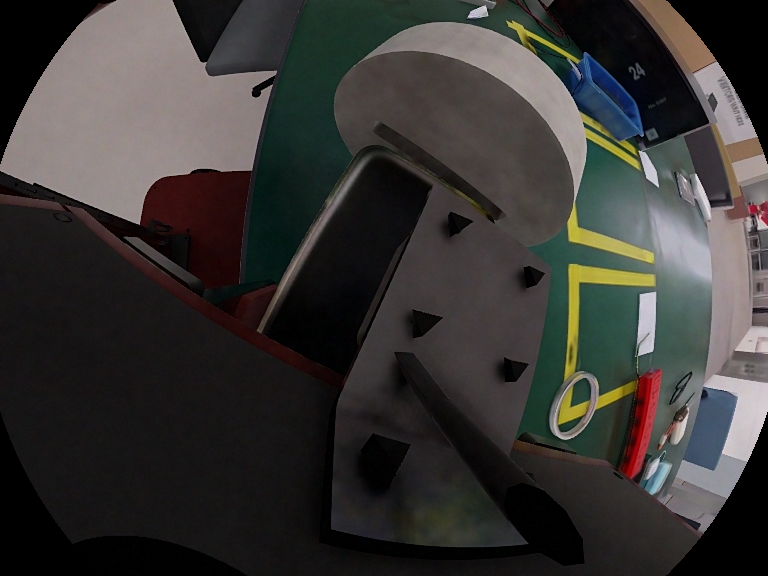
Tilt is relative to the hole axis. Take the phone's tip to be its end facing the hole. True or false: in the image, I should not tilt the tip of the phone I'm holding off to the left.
True

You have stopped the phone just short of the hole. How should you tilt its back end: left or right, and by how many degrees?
Left, 5°

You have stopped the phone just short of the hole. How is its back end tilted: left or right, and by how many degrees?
Right, 5°

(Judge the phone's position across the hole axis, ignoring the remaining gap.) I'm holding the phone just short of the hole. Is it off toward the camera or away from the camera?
It's off away from the camera.

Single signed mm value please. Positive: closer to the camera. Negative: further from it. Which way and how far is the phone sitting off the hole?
-2

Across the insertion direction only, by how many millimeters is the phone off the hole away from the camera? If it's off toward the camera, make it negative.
+2 mm
